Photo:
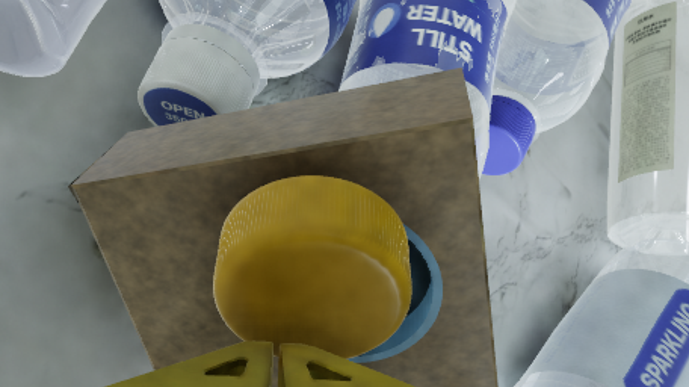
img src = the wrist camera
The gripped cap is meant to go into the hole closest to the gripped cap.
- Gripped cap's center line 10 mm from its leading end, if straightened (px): [302, 286]
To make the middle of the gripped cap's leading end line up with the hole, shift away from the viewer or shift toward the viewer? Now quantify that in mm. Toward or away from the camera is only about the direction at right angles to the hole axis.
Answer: Away, 13.6 mm
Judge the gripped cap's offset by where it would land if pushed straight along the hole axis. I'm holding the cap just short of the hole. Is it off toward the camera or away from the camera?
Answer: It's off toward the camera.
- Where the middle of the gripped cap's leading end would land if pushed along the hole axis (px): [320, 221]
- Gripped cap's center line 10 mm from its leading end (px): [310, 296]
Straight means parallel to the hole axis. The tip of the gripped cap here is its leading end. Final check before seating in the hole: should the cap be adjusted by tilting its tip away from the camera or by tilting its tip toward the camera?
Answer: It should be adjusted by tilting its tip 8.9° away from the camera.
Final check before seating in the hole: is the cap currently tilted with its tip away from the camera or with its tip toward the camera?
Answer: It is tilted with its tip 8.9° toward the camera.
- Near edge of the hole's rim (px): [360, 215]
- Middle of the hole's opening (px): [342, 290]
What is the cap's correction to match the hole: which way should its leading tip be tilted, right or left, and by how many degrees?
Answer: Right, 8.0 degrees
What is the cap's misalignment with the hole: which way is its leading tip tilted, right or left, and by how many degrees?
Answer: Left, 8.0 degrees
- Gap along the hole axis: 10.1 mm
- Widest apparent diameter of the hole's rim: 176 px
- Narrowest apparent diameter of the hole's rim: 141 px
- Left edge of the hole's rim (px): [258, 271]
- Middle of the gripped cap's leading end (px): [312, 251]
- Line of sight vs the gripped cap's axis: 42.1°
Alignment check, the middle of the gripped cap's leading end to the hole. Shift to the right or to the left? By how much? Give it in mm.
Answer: Right, 6.5 mm
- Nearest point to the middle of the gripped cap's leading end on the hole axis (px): [336, 323]
